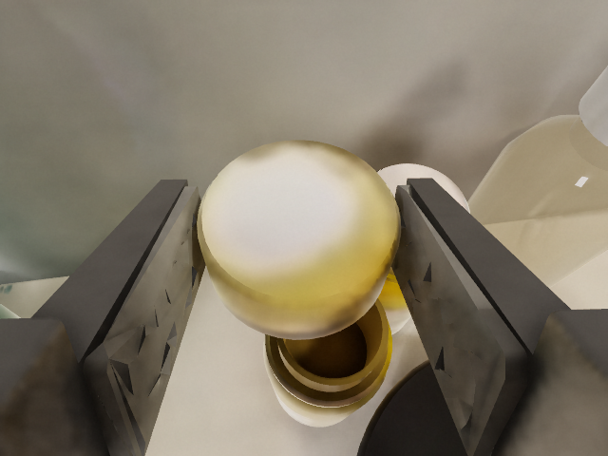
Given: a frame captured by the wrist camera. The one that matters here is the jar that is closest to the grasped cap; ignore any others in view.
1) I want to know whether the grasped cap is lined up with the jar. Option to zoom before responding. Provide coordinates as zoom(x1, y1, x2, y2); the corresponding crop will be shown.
zoom(150, 150, 440, 440)
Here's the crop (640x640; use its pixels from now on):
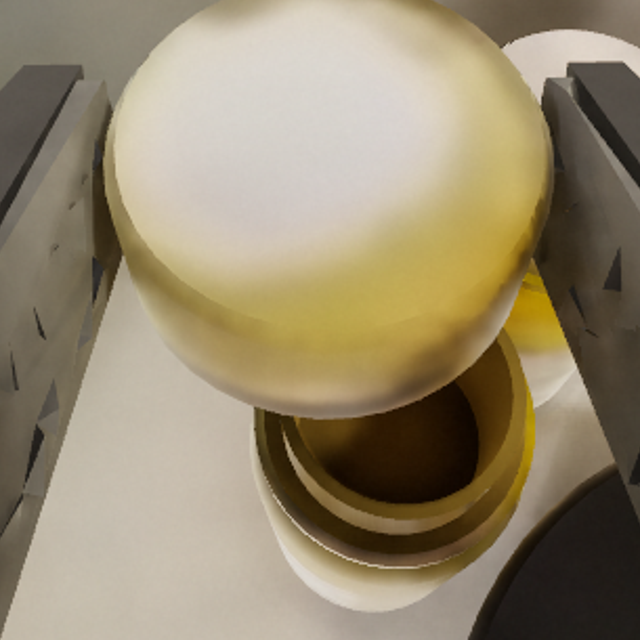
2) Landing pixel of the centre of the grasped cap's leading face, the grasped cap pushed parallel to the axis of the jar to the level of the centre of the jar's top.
x=327, y=336
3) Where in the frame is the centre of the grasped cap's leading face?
x=327, y=232
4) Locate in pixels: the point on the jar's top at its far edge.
x=412, y=271
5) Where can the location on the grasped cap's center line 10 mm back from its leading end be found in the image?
x=329, y=165
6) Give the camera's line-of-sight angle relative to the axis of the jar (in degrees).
16 degrees
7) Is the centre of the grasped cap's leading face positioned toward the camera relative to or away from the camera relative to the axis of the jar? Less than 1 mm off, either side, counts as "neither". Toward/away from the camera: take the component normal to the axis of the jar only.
Away
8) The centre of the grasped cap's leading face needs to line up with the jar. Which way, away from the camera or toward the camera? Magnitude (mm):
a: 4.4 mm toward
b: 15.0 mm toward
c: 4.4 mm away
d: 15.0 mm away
a
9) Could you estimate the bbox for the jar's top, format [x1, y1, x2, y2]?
[278, 271, 527, 519]
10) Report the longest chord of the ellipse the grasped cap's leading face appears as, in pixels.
390 px
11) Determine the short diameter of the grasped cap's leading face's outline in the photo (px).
341 px
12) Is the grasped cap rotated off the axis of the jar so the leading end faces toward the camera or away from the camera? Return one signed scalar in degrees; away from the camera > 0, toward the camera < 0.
-4
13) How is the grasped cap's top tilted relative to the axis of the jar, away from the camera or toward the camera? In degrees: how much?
Away, 4 degrees
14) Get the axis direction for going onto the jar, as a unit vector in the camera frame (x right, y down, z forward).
[-0.01, 0.49, 0.87]
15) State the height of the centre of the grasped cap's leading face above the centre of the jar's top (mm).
25.9 mm
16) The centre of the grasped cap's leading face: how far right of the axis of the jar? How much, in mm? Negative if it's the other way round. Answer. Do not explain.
-8.4
